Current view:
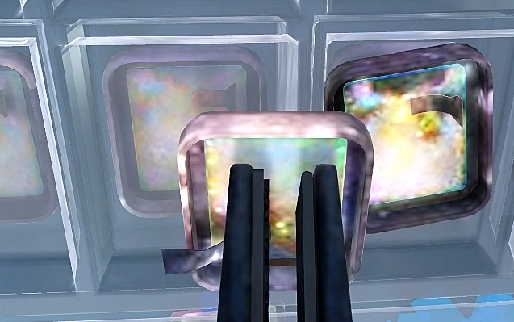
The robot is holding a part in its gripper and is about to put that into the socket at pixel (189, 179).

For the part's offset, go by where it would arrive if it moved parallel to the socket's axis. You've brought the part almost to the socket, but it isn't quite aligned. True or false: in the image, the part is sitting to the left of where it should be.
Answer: False

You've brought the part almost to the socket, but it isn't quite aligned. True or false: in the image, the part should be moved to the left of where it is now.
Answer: True

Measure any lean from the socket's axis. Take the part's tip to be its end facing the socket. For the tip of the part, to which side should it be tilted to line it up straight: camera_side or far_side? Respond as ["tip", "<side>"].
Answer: ["tip", "far_side"]

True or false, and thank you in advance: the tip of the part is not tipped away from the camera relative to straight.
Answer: True

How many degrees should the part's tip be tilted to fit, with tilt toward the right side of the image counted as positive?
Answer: -3°

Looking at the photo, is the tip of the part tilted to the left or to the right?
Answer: To the right.

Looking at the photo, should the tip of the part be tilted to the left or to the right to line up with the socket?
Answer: To the left.
